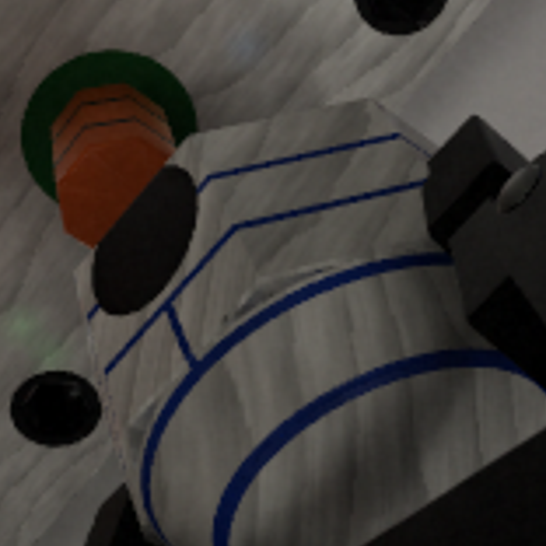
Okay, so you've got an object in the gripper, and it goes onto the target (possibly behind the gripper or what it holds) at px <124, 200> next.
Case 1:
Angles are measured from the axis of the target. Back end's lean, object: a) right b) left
a
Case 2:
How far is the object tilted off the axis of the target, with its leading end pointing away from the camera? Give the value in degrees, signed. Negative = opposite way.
-13
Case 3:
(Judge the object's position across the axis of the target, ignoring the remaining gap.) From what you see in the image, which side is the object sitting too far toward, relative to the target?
The right
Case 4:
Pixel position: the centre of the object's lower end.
(287, 286)
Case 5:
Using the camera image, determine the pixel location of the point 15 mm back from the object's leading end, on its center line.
(346, 398)
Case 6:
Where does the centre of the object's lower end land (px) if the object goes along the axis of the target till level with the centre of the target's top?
(228, 160)
